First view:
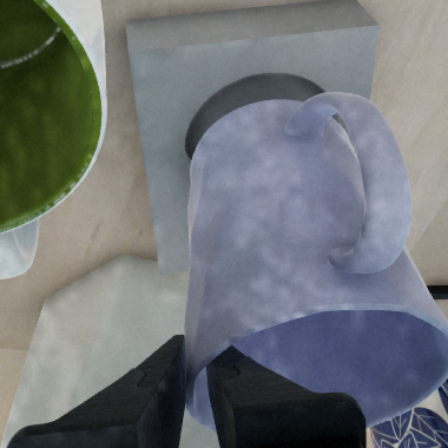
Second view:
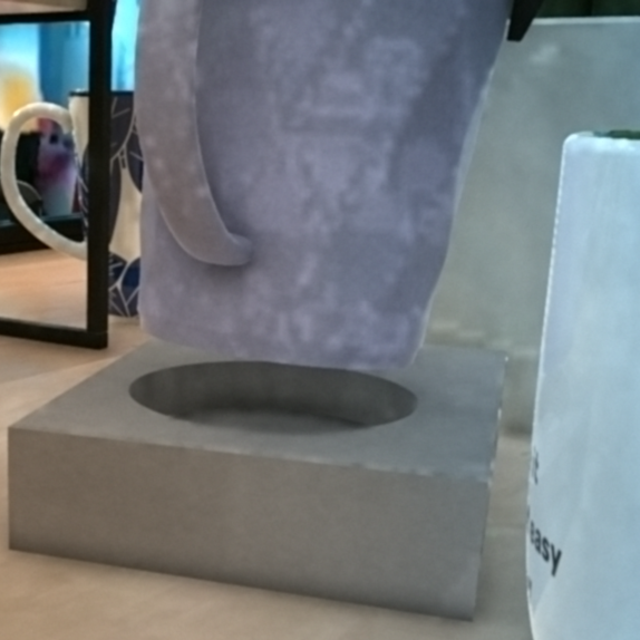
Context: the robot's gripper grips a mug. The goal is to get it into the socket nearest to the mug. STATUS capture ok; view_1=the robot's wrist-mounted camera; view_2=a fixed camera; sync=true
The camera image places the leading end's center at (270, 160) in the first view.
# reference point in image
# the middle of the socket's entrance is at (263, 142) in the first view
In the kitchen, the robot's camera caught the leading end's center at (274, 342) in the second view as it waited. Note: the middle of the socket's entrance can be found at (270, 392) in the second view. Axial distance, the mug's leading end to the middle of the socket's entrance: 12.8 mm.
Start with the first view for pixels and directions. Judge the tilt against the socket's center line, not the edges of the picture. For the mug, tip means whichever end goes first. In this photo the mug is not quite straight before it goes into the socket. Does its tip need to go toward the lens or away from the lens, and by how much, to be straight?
Away from the lens, 3.7°
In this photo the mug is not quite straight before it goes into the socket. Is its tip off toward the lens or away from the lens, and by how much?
Toward the lens, 3.7°
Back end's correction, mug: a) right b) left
a
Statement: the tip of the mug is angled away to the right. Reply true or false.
true
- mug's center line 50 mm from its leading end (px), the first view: (291, 252)
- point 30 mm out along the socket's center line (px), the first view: (280, 184)
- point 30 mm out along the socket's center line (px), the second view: (277, 274)
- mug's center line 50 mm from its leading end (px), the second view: (304, 138)
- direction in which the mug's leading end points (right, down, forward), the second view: [-0.11, 0.97, 0.22]
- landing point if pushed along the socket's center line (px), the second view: (272, 391)
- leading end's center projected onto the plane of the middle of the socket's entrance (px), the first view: (263, 143)
